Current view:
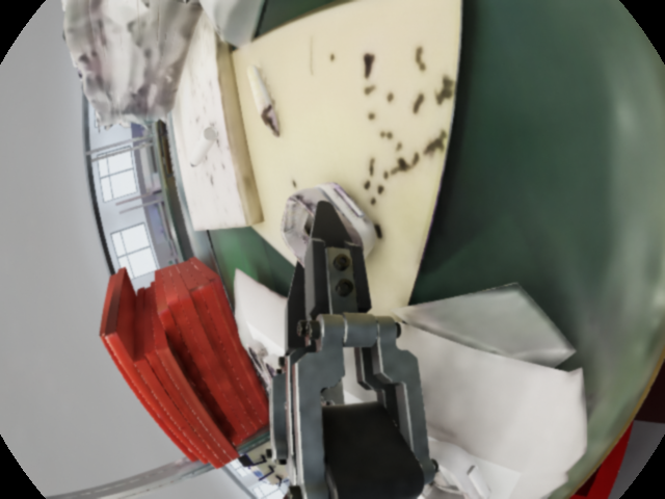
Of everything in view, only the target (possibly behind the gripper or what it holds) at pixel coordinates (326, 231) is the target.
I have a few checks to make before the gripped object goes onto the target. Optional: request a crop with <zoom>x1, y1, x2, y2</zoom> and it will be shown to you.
<zoom>250, 100, 420, 270</zoom>
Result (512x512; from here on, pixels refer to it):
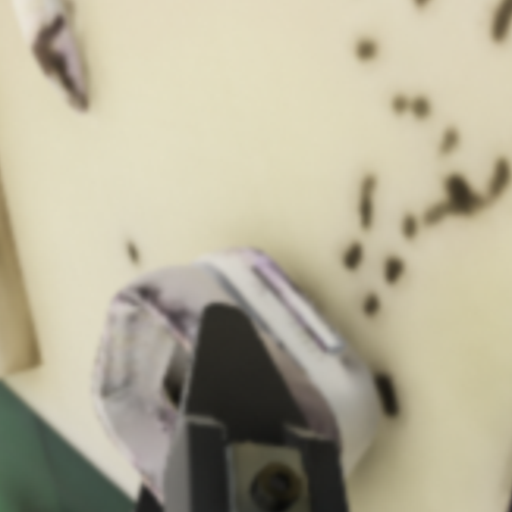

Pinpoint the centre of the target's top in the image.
(228, 396)

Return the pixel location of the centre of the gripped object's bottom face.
(225, 407)

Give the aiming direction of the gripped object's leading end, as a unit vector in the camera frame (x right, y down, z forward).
[0.71, -0.41, 0.58]

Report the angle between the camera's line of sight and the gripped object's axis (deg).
54.6°

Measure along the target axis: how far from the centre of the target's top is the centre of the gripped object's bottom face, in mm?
4.8 mm

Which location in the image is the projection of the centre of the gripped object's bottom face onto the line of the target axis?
(208, 403)

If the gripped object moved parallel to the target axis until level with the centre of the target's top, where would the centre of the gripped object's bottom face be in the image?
(245, 400)

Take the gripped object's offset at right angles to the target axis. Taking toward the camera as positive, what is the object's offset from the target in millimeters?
4.7 mm

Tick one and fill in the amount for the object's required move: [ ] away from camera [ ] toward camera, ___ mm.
Away from camera, 4.7 mm

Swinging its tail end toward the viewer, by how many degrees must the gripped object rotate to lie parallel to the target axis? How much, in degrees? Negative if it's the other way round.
-1.5

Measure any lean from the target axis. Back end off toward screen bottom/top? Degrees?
Toward screen bottom, 6.8°

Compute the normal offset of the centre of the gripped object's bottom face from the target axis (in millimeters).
5.0 mm
